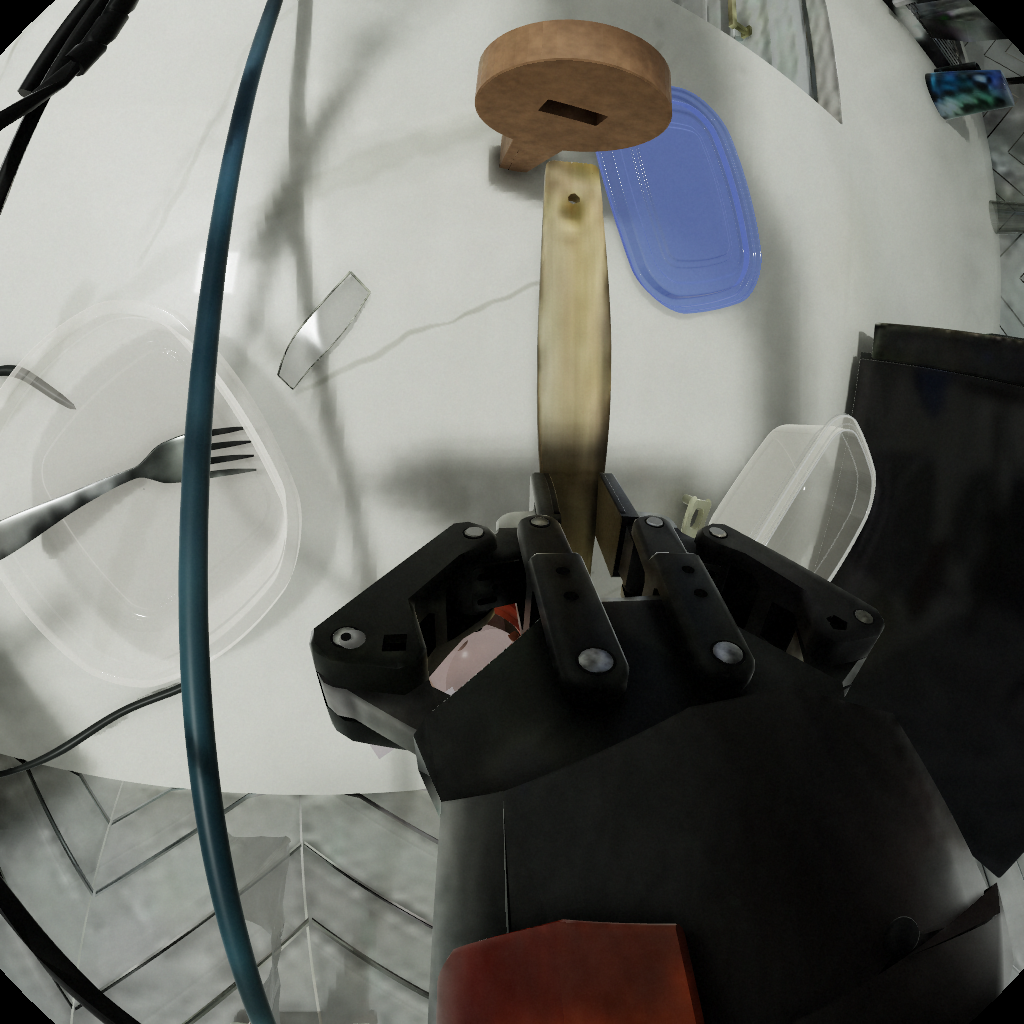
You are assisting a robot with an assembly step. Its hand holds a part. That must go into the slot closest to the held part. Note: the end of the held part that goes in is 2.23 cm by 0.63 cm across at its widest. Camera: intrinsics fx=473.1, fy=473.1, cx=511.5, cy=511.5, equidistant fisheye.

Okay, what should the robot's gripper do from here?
Swing the part's tail end 11 degrees away from the viewer, pivoting on its leading end. Turn it 17 degrees clockwise, as seen from its tail end. Move the part 5.0 mm toward the viewer. Then push it straight in.
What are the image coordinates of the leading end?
(572, 165)
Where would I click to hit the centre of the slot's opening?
(573, 112)
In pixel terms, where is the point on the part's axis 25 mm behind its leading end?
(571, 213)
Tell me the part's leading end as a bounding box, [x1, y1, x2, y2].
[546, 158, 597, 172]
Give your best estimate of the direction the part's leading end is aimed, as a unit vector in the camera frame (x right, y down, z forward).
[0.06, -0.99, -0.11]
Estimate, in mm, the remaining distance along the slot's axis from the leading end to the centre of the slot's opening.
24.1 mm
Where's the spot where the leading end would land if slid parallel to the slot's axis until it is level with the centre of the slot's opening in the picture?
(574, 118)
